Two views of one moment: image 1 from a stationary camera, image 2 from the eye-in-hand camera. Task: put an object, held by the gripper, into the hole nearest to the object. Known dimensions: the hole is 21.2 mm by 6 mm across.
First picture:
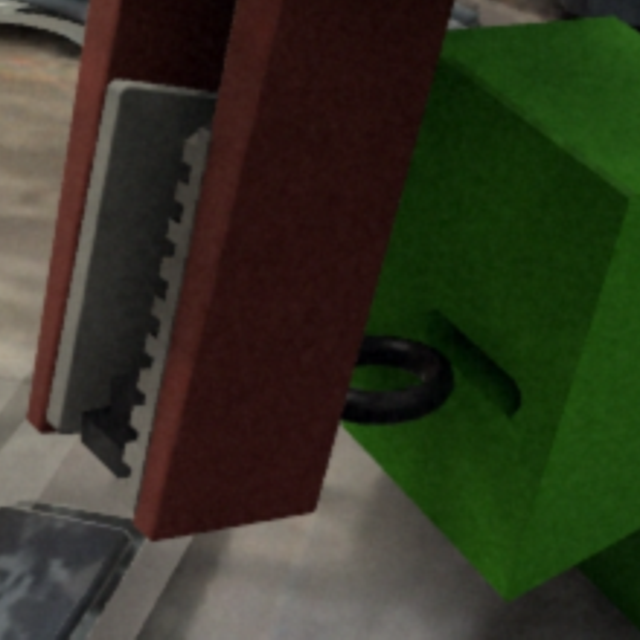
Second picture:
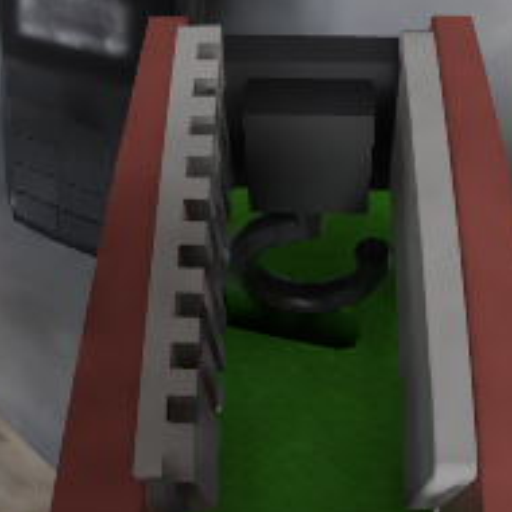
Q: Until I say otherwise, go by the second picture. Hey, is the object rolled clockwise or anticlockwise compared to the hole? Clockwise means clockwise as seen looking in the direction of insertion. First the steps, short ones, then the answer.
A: Across its leading end, its midline runs from (270, 306) to (346, 308)
Matched to the hole, that would run from (271, 299) to (345, 315)
So it's rolled about 13° anticlockwise
=> Anticlockwise
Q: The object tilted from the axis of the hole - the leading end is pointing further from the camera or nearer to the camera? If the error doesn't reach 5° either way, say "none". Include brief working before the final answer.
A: If it were straight, the object would be seen about 35° from end-on
It's seen about 33° from end-on
Its tail end leans 35 - 33 = 2° nearer to the camera, so its leading end points further from the camera
=> none
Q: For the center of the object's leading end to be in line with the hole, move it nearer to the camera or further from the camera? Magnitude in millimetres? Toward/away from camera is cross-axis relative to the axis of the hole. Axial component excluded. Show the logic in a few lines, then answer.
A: The second picture: leading end at (308, 307), hole at (284, 319)
The first picture: leading end at (441, 359), hole at (471, 362)
Let g be the gap along the axis, d the offset away from the second picture's camera, and s the offset to the right in the second picture
s ≈ 3.2 mm
In the second picture it looks 1.3 mm out along the axis: 0.56 g + 0.83 d - 0.02 s = 1.3
In the first picture it looks 3.7 mm out along the axis: 0.82 g + 0.3 d + 0.49 s = 3.7
Solving: g = 2.7 mm, d = -0.1 mm
=> Further, 0.1 mm
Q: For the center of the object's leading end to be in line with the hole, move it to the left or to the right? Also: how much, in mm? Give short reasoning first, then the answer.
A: Leading end at (308, 307), hole at (284, 319)
Gap along the axis ≈ 2.6 mm
Pushed straight in, it lands at (308, 318)
Its miss has a component of 24.0 px to the right
Scale that way ≈ 7.48 px/mm
Offset = 24.0 / 7.48 = 3.2 mm
=> Left, 3.2 mm
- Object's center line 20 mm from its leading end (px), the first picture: (308, 397)
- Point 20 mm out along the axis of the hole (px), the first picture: (343, 406)
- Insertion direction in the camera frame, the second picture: [0.05, 0.79, 0.61]
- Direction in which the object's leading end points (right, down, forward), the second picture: [0.03, 0.77, 0.64]
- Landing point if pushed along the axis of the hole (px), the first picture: (456, 354)
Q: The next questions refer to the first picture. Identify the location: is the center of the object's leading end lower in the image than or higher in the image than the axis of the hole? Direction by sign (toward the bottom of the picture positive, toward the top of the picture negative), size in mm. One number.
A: -1.7
